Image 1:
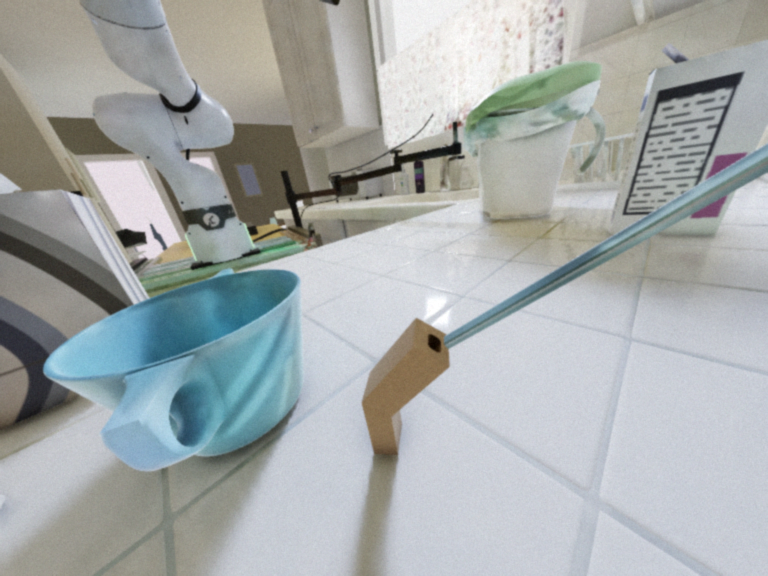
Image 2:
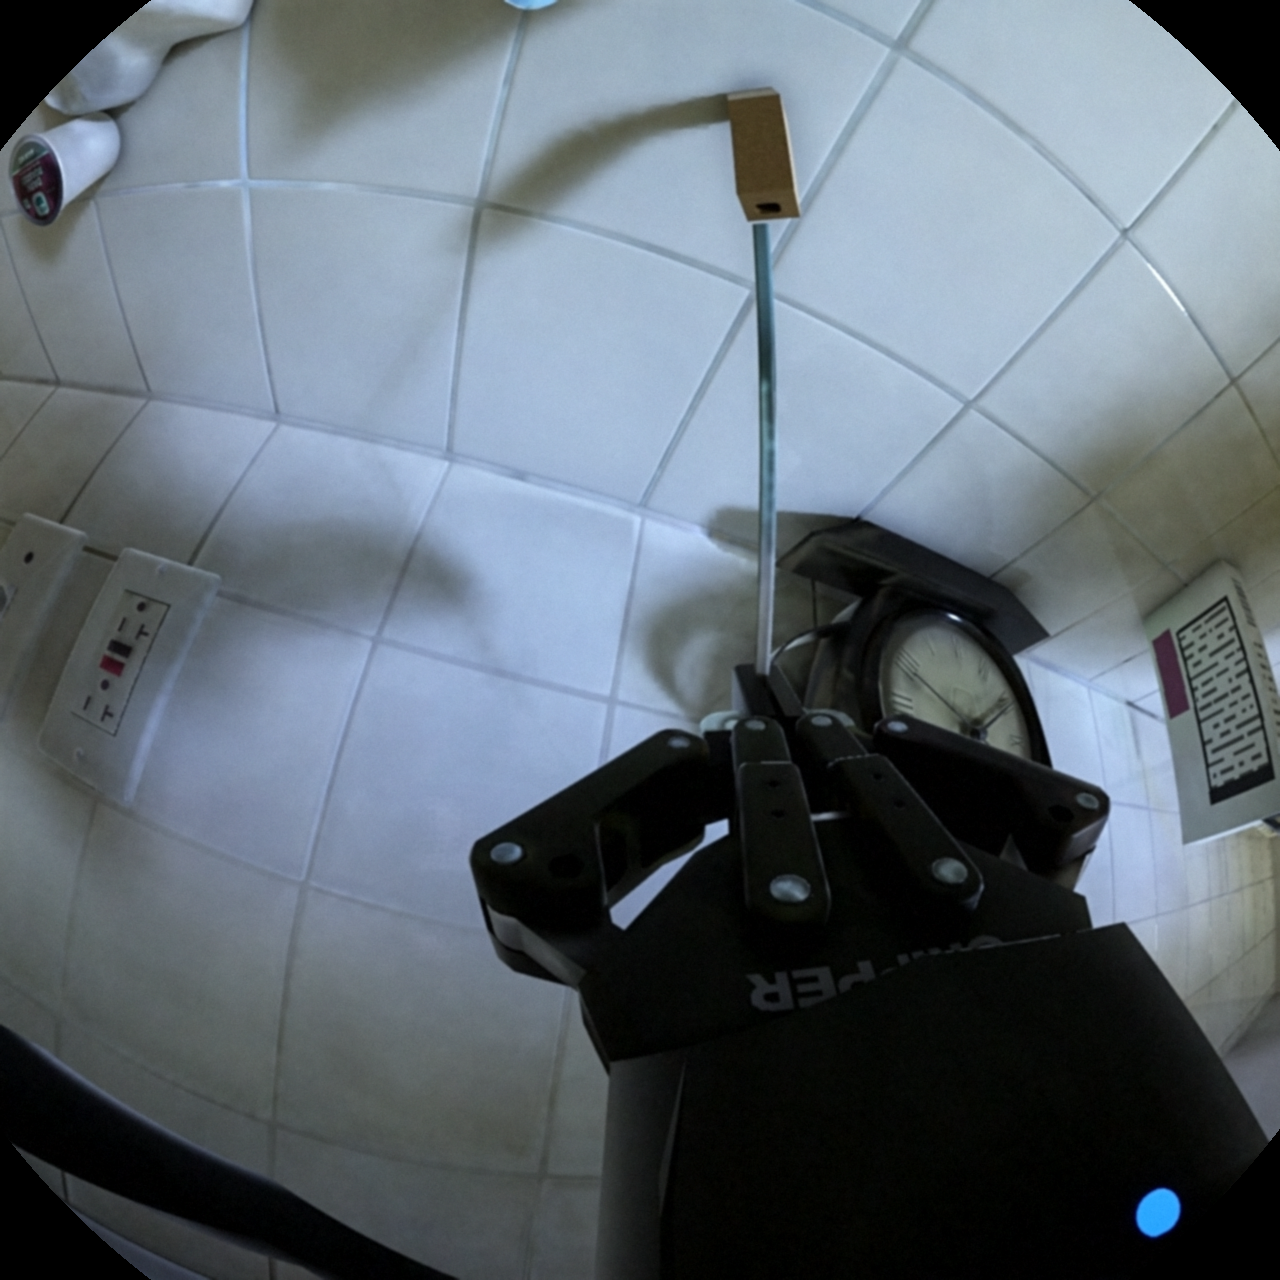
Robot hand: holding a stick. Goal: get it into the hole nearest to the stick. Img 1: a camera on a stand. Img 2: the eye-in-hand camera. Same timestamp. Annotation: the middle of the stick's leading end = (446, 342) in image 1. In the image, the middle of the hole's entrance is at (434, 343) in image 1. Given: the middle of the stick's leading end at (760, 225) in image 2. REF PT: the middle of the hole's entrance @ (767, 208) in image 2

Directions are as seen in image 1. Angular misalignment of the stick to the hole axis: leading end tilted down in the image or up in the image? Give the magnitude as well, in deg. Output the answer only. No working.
Up, 12°

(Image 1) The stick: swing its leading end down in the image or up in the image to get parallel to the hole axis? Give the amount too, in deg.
Down, 12°

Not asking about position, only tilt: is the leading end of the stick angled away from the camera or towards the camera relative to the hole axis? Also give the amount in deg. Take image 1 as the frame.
Towards, 4°

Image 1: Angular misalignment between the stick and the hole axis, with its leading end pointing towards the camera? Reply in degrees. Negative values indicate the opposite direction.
4

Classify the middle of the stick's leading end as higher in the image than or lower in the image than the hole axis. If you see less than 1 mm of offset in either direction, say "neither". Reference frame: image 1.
Lower

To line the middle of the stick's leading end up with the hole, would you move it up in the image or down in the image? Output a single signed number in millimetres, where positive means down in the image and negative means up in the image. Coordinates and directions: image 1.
-2.5

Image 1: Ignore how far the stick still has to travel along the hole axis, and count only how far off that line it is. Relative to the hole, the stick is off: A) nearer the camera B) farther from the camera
A

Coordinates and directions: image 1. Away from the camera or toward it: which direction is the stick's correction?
Away from the camera.
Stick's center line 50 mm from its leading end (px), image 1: (637, 232)
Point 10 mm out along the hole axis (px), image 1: (453, 324)
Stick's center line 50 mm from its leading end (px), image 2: (767, 404)
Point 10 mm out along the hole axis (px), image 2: (770, 238)
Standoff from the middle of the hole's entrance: 4.5 mm
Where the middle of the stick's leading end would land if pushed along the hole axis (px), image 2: (759, 212)
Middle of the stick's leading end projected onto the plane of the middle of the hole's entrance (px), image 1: (438, 350)
